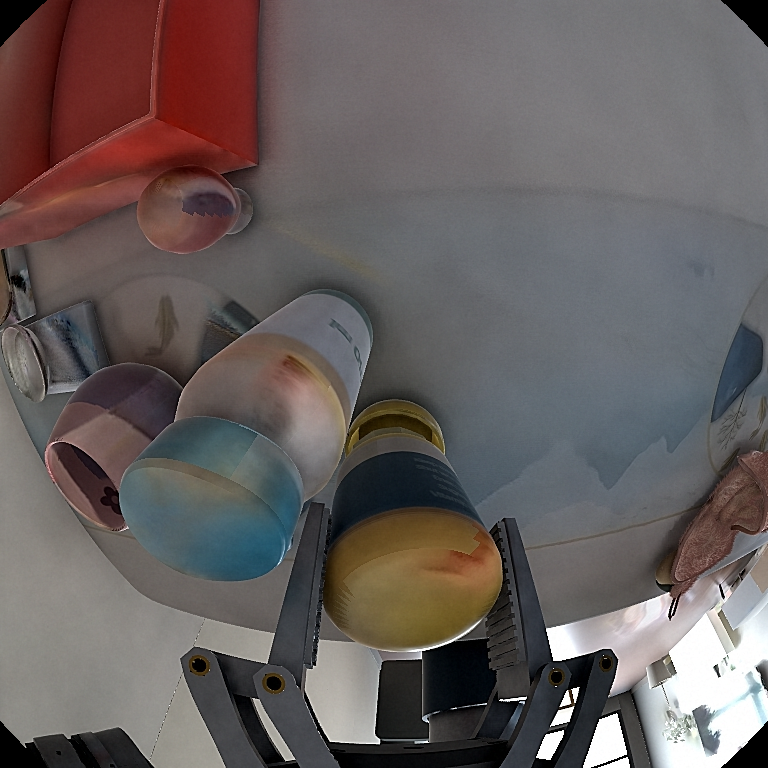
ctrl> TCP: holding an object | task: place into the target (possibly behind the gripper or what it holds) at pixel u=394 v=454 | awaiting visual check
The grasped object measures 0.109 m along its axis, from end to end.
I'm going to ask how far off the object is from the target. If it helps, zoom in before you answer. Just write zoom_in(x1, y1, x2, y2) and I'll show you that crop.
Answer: zoom_in(220, 380, 580, 740)
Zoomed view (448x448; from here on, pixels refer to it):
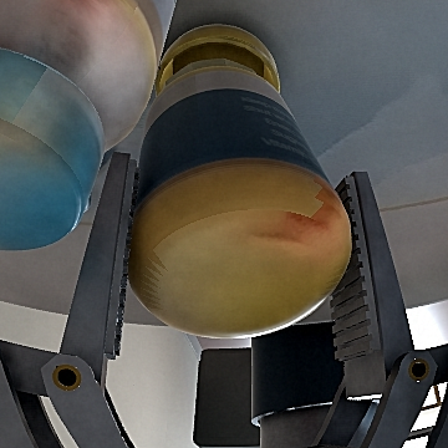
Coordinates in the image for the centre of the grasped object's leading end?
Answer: (213, 112)
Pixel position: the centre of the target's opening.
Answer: (217, 92)
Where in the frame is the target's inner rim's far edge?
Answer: (214, 135)
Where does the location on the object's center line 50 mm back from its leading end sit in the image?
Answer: (223, 171)
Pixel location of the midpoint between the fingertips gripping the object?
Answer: (238, 177)
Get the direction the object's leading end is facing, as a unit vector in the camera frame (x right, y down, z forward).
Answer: [-0.05, -0.20, 0.98]
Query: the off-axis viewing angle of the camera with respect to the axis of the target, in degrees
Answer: 35.7 degrees
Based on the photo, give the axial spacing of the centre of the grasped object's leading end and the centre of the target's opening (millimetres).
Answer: 13 mm
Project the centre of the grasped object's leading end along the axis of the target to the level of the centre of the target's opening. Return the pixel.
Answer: (214, 96)
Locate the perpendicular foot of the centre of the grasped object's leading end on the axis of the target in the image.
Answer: (216, 108)
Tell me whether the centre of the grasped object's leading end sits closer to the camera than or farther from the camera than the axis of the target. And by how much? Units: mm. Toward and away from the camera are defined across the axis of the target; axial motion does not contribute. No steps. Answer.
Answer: farther, 2 mm
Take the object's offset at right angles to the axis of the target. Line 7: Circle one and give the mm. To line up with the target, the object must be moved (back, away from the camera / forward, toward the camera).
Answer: Forward, toward the camera, 2 mm
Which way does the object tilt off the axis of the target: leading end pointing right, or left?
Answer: left
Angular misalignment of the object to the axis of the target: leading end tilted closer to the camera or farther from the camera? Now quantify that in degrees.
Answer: farther, 12.7 degrees
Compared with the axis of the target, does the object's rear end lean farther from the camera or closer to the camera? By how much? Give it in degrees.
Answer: closer, 12.7 degrees
